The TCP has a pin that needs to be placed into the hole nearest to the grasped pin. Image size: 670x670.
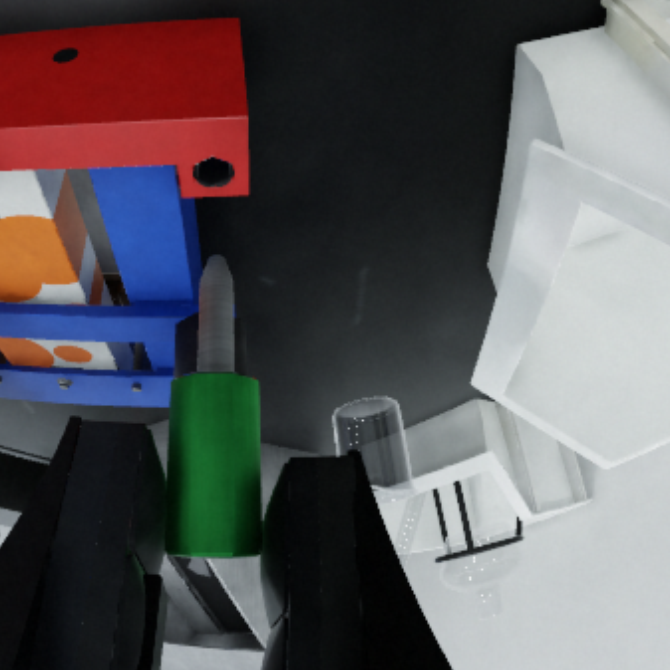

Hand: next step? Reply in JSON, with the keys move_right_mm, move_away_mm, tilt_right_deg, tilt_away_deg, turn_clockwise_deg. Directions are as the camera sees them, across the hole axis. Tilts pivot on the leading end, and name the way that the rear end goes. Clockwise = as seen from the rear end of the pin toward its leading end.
{"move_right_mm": -0.5, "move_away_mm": 4.6, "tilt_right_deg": 1, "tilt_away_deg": -6, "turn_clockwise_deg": 0}
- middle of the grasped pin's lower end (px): [216, 257]
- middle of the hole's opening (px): [213, 173]
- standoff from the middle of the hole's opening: 26.6 mm
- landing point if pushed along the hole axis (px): [215, 159]
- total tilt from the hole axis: 6°
